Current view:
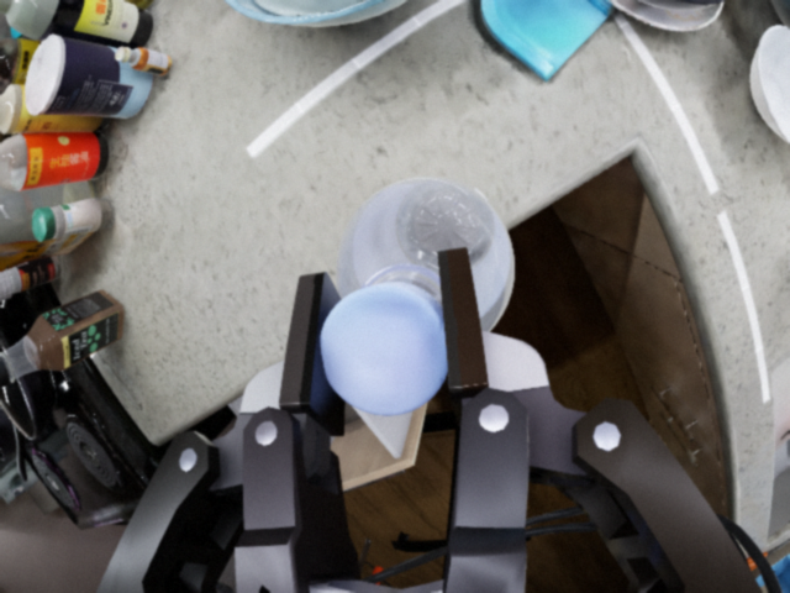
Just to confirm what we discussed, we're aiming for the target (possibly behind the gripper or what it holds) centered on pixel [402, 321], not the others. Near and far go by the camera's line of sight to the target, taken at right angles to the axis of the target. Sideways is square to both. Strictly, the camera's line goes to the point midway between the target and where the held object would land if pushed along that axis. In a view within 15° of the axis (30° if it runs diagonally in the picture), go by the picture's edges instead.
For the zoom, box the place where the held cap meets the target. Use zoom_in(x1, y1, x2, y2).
zoom_in(300, 250, 510, 460)
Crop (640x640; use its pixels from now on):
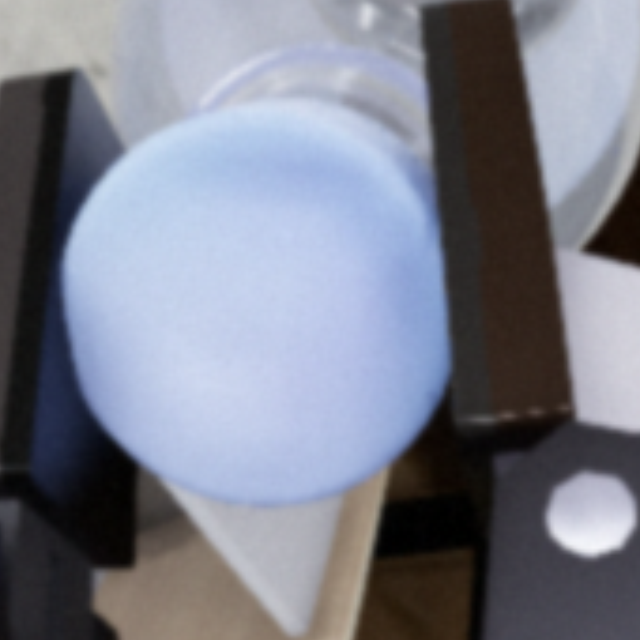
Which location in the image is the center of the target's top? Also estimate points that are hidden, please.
(314, 220)
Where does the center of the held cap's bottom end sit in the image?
(288, 272)
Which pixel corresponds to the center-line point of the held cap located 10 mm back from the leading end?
(268, 293)
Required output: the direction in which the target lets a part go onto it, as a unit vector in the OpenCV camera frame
[0.18, -0.29, 0.94]
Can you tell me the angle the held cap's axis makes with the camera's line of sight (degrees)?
13
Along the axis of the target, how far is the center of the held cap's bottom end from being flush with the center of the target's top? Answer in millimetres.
6.0 mm
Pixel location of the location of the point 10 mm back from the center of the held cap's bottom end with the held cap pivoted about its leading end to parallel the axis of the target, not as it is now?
(265, 322)
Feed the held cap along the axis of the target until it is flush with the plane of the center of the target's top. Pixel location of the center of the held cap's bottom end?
(300, 246)
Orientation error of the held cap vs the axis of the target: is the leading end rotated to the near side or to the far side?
Far side
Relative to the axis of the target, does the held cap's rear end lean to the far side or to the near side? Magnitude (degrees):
13 deg to the near side
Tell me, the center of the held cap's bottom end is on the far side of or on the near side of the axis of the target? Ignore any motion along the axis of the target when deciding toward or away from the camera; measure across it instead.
Far side
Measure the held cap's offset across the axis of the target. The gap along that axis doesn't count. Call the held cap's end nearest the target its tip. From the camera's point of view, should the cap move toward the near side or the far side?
Toward the near side.
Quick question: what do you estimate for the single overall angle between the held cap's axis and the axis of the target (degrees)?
14
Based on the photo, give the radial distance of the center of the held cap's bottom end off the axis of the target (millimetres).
2.9
